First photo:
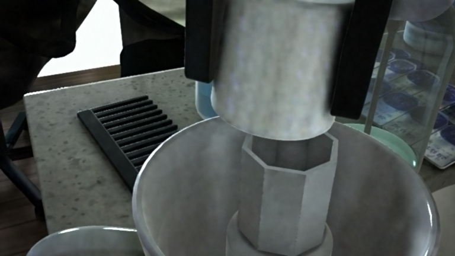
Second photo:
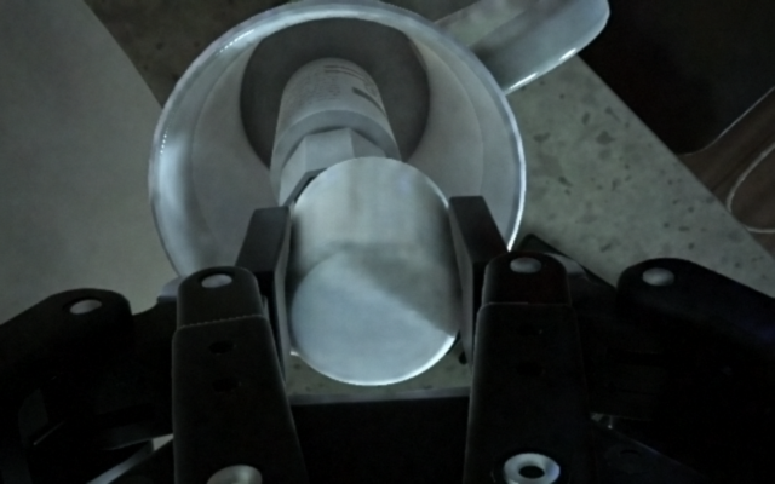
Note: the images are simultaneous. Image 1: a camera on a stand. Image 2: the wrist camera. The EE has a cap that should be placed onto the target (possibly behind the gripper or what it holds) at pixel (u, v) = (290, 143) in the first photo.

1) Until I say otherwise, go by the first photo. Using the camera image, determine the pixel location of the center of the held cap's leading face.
[271, 112]
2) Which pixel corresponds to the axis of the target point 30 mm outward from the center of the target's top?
[302, 48]
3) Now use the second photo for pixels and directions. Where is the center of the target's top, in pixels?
[342, 222]
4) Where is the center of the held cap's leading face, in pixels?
[371, 227]
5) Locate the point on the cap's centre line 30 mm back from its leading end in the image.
[373, 303]
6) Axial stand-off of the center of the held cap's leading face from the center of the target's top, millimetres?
10.7 mm
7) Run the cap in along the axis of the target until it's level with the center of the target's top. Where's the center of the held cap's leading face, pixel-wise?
[368, 211]
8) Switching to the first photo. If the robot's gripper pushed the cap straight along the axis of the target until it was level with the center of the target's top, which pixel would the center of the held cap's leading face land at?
[268, 143]
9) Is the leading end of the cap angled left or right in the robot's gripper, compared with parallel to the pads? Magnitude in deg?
left, 1°
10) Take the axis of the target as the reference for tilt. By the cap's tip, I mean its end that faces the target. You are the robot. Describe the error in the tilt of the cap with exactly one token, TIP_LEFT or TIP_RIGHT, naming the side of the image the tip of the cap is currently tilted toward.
TIP_LEFT
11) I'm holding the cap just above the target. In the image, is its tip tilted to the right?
No
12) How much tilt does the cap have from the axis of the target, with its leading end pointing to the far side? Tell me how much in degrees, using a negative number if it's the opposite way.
-6
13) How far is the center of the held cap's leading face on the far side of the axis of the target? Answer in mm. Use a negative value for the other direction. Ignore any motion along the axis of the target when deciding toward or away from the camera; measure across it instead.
-1.1
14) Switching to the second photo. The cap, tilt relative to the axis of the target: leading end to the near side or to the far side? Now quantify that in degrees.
near side, 6°
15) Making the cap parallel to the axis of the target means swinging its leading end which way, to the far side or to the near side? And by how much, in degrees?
far side, 6°
